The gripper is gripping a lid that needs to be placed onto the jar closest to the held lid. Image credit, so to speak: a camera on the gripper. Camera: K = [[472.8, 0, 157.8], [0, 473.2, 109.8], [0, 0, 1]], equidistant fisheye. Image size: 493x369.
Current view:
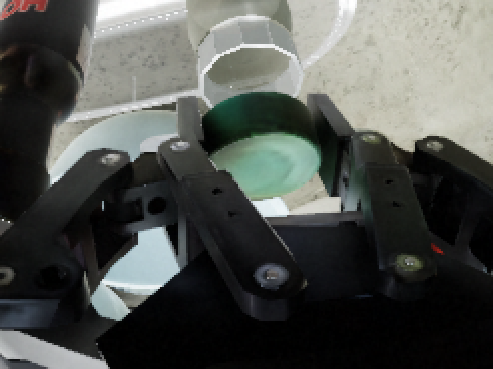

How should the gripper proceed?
Shift the lid 2.0 mm to the right and 13.6 mm nearer to the camera. Then slide it straight on.
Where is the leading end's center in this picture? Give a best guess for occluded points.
(254,130)
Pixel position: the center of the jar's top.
(251,84)
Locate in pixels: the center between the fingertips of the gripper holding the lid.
(250,117)
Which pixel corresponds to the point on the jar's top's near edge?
(244,43)
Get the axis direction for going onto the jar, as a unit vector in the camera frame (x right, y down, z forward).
[0.00, -0.73, 0.68]
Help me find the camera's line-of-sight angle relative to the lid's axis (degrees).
51.9
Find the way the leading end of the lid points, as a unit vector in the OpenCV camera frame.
[0.00, -0.75, 0.66]
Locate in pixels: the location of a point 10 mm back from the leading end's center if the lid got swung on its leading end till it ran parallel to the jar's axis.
(257,152)
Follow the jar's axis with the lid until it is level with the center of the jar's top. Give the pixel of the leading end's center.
(250,111)
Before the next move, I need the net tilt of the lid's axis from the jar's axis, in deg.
1.3
